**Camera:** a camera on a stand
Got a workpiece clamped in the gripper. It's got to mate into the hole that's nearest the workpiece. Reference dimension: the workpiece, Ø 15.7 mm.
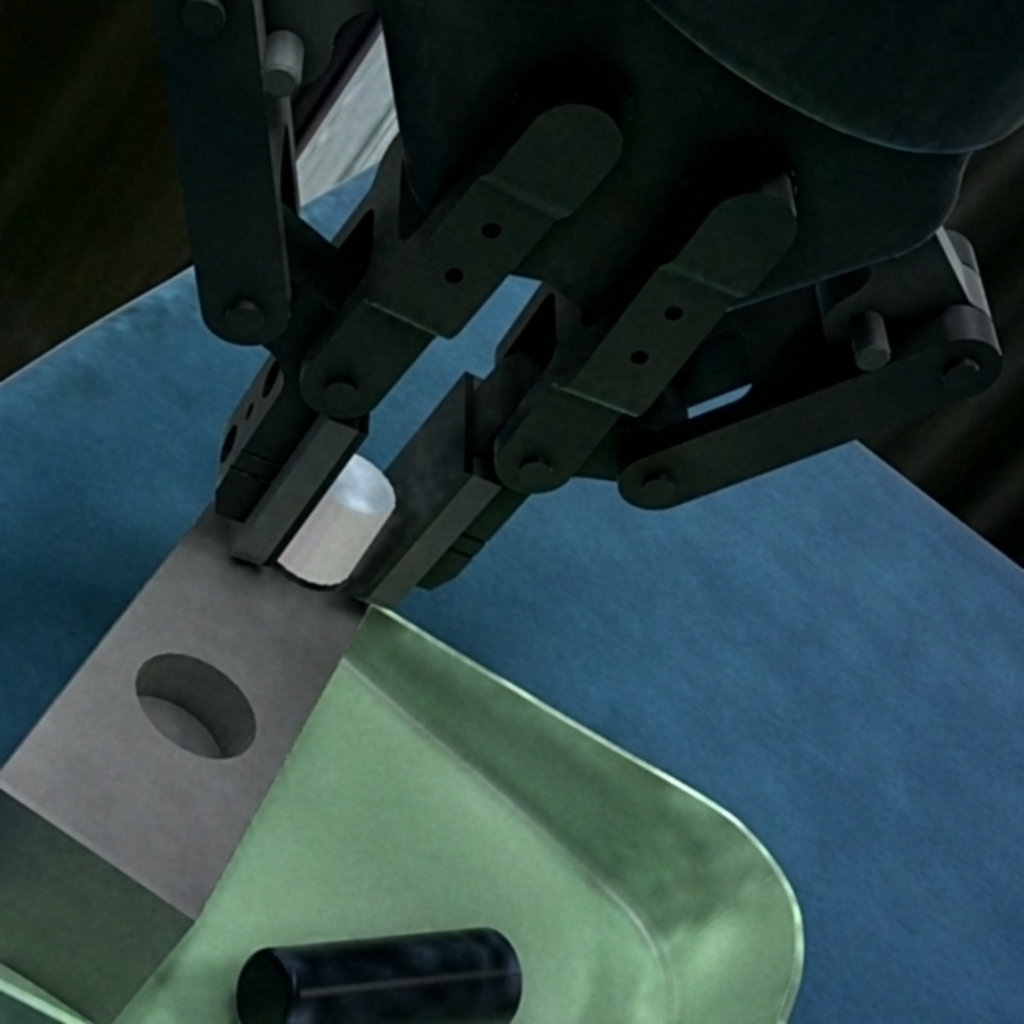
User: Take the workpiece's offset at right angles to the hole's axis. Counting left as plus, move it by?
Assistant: 1.2 mm

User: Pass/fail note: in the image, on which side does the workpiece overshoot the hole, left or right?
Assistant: Right

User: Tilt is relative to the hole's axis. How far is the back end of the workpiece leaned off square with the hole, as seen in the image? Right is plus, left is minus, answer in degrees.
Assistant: -3°

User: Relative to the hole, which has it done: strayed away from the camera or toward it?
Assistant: toward

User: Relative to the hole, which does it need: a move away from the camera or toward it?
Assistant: away

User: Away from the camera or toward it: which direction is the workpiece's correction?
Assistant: Away from the camera.
